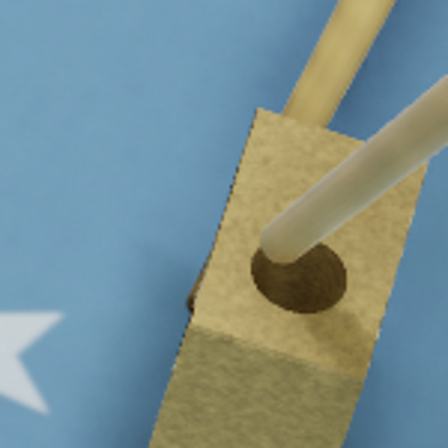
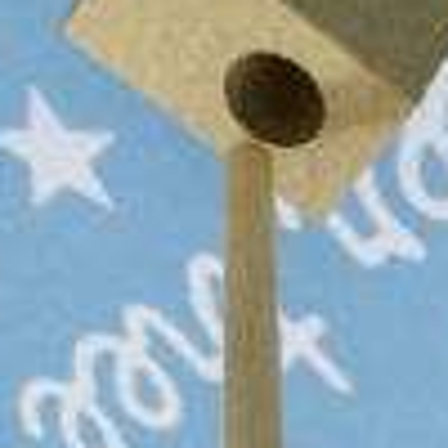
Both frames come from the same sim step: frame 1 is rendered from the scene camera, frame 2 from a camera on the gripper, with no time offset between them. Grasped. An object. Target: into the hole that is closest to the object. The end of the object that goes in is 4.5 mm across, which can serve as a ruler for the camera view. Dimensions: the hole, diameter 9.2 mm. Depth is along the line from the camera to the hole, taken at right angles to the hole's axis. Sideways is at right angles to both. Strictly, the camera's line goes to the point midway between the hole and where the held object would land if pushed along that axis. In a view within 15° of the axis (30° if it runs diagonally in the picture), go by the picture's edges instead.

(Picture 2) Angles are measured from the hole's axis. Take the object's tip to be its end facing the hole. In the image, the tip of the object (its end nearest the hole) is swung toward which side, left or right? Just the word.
left
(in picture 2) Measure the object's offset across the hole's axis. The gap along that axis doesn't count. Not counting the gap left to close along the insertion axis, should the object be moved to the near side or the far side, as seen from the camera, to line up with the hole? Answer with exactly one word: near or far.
near
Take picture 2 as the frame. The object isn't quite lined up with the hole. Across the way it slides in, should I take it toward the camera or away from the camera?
toward
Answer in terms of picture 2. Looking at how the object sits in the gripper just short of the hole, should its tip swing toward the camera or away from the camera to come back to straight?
Its tip should swing 12° toward the camera.
